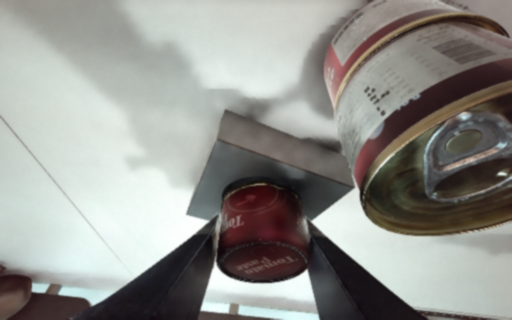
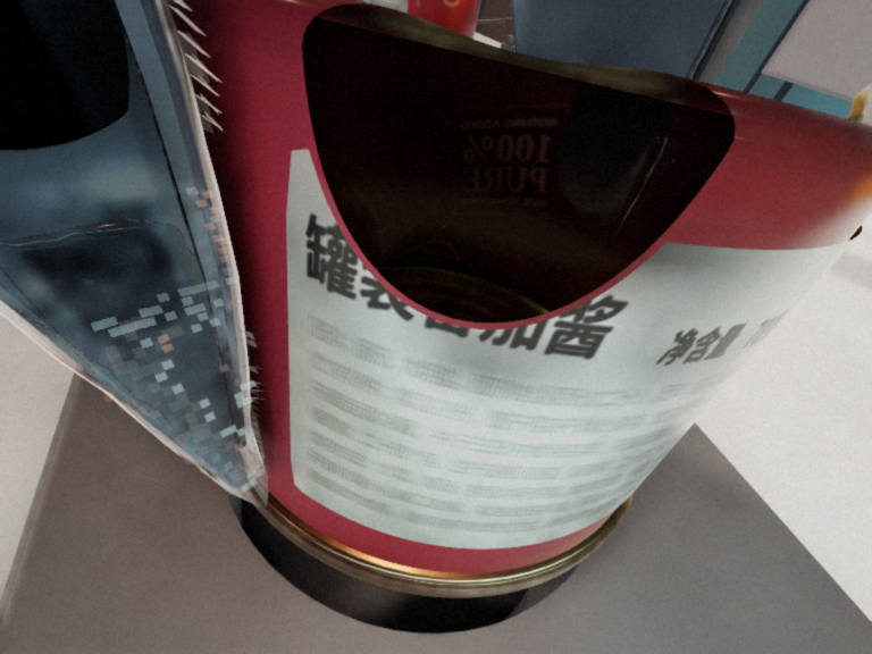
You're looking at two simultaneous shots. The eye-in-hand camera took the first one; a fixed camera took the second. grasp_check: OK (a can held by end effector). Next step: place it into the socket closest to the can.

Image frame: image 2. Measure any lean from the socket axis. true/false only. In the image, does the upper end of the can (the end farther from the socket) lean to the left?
true
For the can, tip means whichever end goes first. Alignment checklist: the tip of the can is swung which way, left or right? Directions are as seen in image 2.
right
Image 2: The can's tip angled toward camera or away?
toward
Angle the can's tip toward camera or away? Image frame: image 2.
away
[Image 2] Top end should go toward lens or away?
toward
